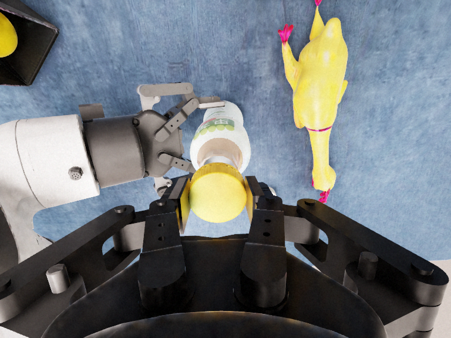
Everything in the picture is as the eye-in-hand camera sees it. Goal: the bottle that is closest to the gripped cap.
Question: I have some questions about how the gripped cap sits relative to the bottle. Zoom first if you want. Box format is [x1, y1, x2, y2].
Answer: [160, 120, 280, 240]
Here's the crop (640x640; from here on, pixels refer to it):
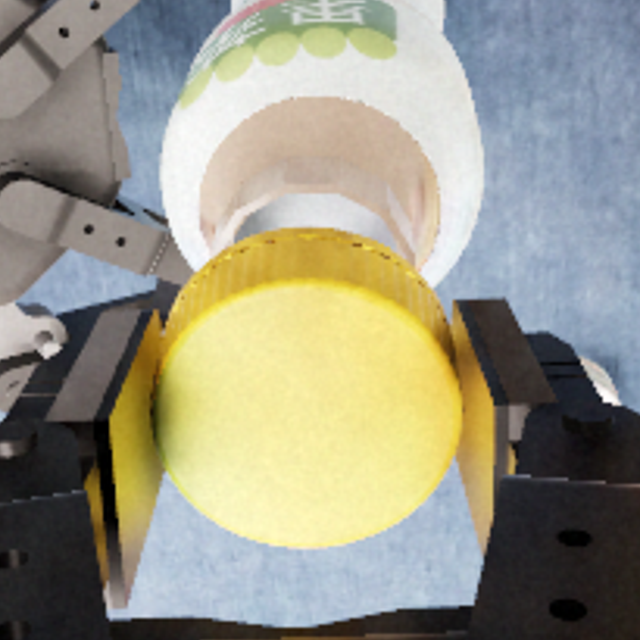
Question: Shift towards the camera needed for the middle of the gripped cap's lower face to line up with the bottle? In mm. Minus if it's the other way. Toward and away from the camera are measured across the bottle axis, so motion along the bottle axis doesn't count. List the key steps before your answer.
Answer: Leading end at (308,358), bottle at (313,280)
Gap along the axis ≈ 31.7 mm
Pushed straight on, it lands at (312,263)
Its miss has a component of 17.6 px closer to the camera
Scale that way ≈ 5.68 px/mm
Offset = 17.6 / 5.68 = 3.1 mm
Answer: -3.1
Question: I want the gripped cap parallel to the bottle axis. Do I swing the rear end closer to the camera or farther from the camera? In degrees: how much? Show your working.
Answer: If it were straight, the gripped cap would be seen about 29° from end-on
It's seen about 28° from end-on
Its rear end leans 29 - 28 = 1° closer to the camera, so its leading end points farther from the camera
Answer: 1° farther
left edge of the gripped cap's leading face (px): (162,353)
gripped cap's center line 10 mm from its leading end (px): (307,396)
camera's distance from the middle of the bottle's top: 19.2 cm
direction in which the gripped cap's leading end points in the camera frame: [-0.02, -0.40, 0.91]
